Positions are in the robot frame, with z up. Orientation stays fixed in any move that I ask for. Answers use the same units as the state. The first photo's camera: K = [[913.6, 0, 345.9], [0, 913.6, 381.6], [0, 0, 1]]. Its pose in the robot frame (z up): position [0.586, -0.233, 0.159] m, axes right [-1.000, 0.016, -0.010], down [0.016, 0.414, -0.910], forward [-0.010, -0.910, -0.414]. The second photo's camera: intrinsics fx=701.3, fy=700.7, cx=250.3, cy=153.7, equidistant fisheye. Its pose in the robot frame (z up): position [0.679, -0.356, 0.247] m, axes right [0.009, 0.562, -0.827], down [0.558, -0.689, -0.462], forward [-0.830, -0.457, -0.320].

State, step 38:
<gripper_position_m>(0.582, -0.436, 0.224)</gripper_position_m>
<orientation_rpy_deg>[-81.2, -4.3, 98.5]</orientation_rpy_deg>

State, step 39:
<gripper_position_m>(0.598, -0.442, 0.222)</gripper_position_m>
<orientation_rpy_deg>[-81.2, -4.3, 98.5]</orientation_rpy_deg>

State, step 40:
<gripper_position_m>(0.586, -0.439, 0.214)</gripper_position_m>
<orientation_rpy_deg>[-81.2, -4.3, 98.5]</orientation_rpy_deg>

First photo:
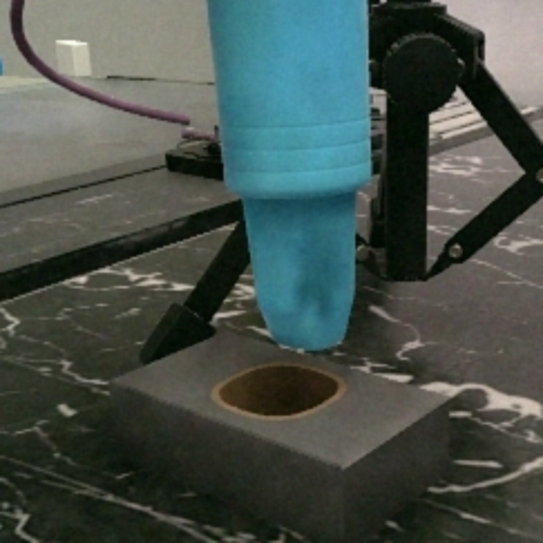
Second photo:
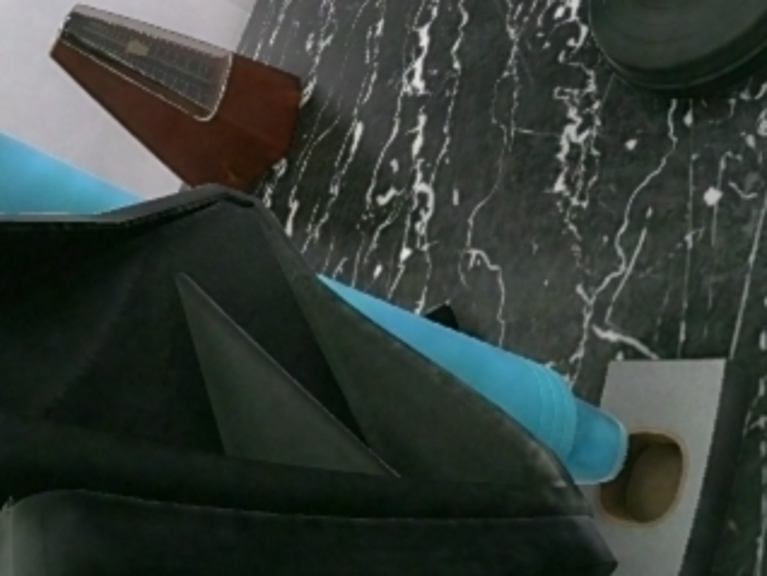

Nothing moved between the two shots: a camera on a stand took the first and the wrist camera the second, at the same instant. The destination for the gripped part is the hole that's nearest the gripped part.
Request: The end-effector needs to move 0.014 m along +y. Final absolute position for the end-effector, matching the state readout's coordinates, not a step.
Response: (0.586, -0.425, 0.214)
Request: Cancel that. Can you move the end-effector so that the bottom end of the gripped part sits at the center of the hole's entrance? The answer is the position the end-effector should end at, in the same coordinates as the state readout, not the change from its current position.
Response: (0.593, -0.437, 0.202)
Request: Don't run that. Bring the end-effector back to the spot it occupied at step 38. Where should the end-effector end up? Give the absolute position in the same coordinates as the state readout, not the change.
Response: (0.582, -0.436, 0.224)
